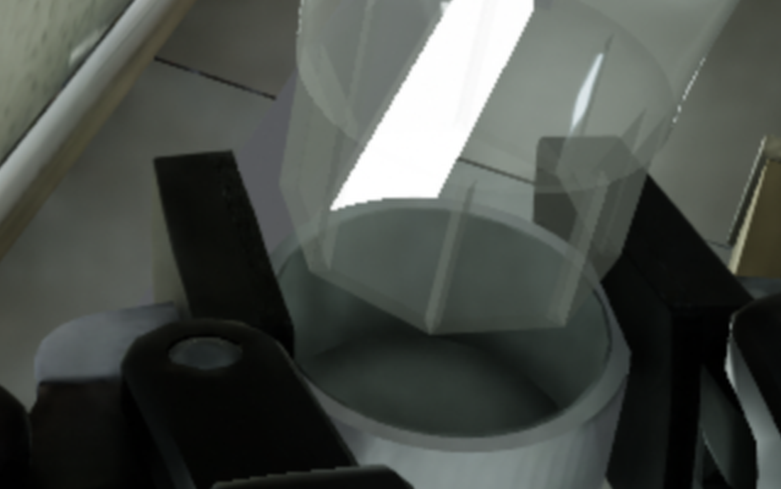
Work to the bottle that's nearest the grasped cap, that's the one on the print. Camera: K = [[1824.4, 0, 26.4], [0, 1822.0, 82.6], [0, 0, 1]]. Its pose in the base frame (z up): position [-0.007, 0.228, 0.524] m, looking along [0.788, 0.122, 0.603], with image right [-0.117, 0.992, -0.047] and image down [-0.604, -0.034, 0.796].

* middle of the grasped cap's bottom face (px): (438, 313)
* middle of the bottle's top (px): (446, 219)
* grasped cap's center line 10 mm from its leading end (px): (426, 400)
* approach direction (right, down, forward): [0.05, -0.80, -0.60]
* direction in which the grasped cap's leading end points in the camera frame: [-0.03, -0.81, -0.59]
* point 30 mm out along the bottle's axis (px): (379, 486)
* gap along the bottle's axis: 14.3 mm
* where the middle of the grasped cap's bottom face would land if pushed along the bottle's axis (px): (473, 179)
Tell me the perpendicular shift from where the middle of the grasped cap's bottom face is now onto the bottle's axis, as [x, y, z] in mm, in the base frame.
[-4.4, -3.5, 0.0]
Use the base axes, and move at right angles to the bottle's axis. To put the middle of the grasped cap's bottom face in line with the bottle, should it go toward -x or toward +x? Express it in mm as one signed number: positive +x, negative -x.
-4.4
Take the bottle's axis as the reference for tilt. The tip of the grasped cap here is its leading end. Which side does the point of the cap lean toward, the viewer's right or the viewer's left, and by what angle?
The viewer's left, 5°
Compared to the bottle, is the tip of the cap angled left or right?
Left.
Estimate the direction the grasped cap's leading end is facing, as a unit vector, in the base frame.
[0.03, -0.07, -1.00]
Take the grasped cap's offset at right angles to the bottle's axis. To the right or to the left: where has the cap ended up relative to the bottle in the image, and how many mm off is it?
To the right, 1.2 mm
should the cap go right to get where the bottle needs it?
no
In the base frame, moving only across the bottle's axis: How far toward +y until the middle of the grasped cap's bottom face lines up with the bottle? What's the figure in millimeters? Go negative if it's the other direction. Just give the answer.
-3.5
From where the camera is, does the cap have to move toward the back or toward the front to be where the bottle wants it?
front
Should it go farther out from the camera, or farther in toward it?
Farther in toward the camera, 5.5 mm.
